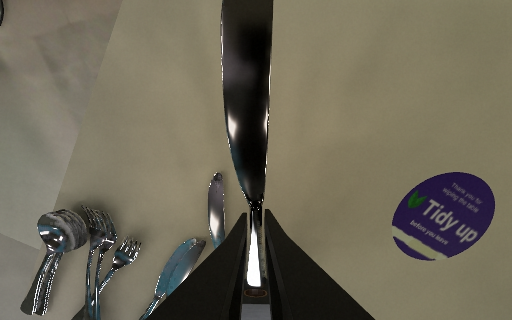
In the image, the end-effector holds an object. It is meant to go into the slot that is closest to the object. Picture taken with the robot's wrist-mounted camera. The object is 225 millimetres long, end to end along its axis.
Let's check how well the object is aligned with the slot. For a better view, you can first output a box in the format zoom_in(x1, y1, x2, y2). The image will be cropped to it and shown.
zoom_in(200, 220, 300, 320)
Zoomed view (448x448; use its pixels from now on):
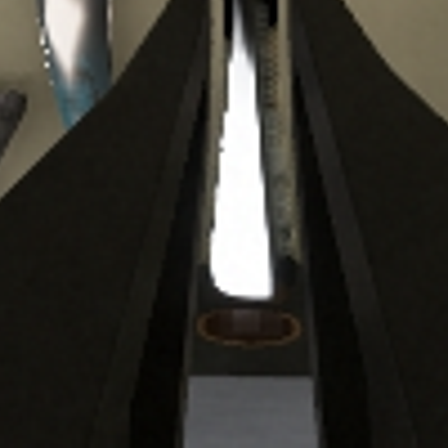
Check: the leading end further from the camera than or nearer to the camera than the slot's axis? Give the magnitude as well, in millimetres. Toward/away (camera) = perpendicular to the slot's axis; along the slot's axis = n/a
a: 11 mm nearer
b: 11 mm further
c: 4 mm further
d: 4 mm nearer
c
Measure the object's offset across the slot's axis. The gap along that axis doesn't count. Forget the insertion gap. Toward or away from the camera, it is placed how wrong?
Too far away from the camera
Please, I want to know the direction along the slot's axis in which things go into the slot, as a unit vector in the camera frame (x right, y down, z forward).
[0.02, 0.85, 0.53]
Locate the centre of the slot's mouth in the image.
(248, 326)
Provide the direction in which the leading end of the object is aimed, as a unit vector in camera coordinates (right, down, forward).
[0.00, 0.85, 0.53]
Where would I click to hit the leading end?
(251, 300)
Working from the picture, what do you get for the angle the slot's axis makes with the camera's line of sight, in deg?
18.8°
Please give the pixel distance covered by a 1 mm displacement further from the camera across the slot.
5.7
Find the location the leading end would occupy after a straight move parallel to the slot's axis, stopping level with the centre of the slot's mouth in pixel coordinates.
(251, 302)
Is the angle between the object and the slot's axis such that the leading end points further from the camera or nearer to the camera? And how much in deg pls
Nearer, 0.4°
